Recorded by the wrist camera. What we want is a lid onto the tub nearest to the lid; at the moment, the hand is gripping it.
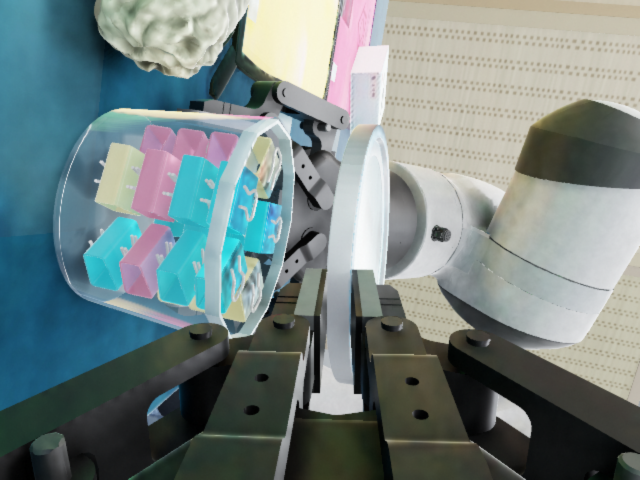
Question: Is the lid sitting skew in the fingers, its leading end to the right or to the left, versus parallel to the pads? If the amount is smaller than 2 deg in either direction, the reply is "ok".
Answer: Left

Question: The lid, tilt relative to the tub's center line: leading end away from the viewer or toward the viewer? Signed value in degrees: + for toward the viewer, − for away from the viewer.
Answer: -4

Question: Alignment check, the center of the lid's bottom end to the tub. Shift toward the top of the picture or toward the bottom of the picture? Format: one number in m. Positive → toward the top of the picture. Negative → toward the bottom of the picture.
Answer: 0.001

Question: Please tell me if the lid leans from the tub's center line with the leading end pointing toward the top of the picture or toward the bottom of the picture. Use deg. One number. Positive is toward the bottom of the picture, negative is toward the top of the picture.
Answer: 6

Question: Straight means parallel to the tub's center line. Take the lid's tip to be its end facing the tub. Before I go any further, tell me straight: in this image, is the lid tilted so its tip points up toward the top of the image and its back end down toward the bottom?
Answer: No

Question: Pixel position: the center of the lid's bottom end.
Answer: (354, 253)

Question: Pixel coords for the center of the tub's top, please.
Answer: (264, 234)

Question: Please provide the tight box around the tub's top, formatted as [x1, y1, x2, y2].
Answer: [219, 120, 295, 344]

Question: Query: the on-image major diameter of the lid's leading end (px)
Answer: 259 px

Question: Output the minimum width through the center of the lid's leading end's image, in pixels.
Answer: 44 px

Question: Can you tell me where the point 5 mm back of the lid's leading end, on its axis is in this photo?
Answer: (366, 254)

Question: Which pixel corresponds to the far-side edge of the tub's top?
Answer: (289, 239)

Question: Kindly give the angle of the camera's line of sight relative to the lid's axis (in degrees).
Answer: 81 deg

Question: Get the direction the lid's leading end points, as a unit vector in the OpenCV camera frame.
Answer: [-0.97, -0.07, 0.23]

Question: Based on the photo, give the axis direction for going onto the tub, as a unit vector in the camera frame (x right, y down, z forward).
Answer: [-0.97, -0.18, 0.17]

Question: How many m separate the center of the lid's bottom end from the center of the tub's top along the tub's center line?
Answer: 0.040 m

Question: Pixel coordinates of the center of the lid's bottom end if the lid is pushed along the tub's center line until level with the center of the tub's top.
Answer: (262, 235)

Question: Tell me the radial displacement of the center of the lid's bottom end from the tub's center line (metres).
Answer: 0.001 m
